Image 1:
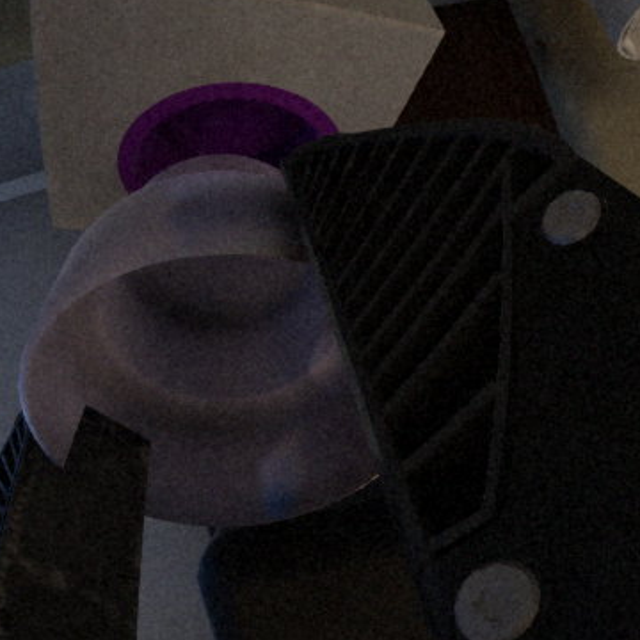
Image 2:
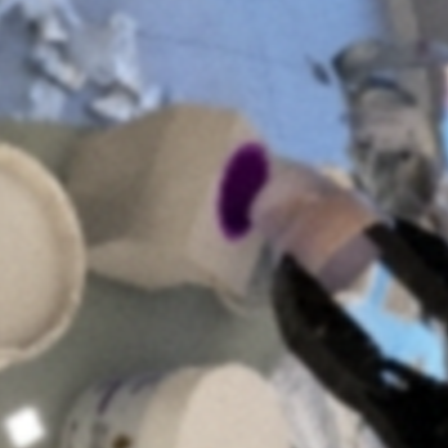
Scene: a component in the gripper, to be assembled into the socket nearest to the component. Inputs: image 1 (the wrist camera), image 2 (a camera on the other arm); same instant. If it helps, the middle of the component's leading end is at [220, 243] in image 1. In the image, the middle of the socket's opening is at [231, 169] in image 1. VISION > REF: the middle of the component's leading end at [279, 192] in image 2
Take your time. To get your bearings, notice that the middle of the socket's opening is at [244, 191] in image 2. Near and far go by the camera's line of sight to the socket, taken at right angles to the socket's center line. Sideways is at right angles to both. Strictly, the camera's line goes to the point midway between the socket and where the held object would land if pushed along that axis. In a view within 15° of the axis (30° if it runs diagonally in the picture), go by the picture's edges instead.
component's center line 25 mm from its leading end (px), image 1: [223, 306]
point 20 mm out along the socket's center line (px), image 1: [234, 236]
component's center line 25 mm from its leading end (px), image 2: [310, 222]
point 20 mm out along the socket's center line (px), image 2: [277, 199]
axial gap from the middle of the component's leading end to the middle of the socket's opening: 18.8 mm
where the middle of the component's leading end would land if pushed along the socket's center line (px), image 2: [248, 185]
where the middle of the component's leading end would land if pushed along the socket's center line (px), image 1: [218, 181]
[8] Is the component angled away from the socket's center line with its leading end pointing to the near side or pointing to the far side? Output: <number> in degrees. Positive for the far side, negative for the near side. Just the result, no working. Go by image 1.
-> +28
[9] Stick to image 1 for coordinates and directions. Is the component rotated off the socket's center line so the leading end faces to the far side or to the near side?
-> far side
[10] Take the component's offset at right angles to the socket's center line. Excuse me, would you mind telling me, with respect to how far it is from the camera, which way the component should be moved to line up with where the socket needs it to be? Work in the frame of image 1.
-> Nearer the camera
